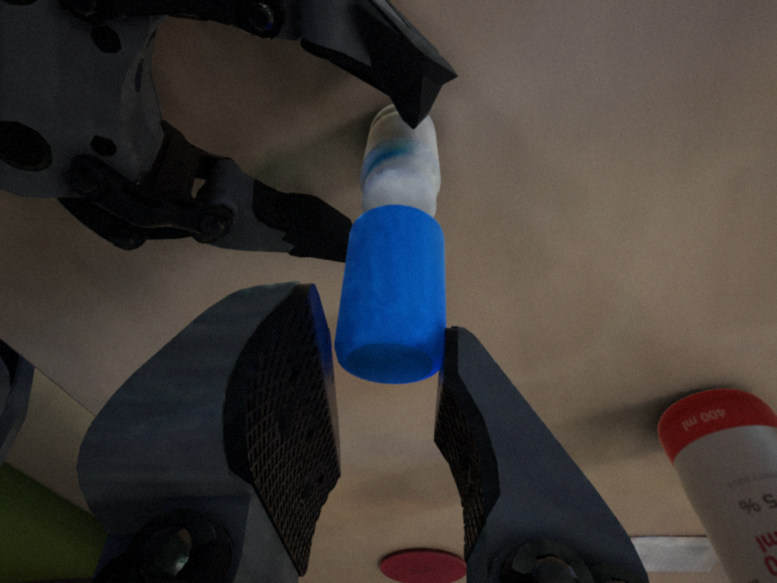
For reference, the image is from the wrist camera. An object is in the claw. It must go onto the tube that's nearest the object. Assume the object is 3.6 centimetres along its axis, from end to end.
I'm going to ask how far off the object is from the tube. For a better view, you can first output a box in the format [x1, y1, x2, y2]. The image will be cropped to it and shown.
[240, 130, 520, 410]
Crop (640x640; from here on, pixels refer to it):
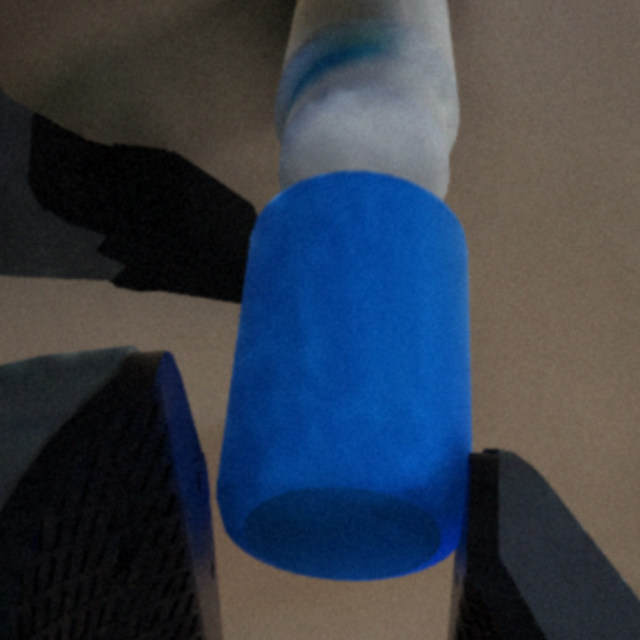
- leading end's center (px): [358, 252]
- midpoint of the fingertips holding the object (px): [336, 462]
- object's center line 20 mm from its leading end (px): [350, 395]
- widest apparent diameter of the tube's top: 173 px
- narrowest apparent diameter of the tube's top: 155 px
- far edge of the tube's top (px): [359, 252]
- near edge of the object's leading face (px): [362, 169]
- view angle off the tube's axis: 28°
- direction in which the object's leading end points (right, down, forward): [0.05, -0.80, 0.60]
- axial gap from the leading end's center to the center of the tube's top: 16.8 mm
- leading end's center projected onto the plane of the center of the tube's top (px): [362, 181]
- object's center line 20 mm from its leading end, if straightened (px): [352, 361]

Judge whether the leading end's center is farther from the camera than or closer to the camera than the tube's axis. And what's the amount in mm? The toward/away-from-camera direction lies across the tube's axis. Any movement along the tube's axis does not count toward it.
0.4 mm farther

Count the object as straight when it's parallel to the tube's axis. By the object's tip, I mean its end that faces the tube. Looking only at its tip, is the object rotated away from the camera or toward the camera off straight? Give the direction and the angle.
Toward the camera, 14°

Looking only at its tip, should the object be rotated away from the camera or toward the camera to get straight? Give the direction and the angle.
Away from the camera, 14°
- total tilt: 14°
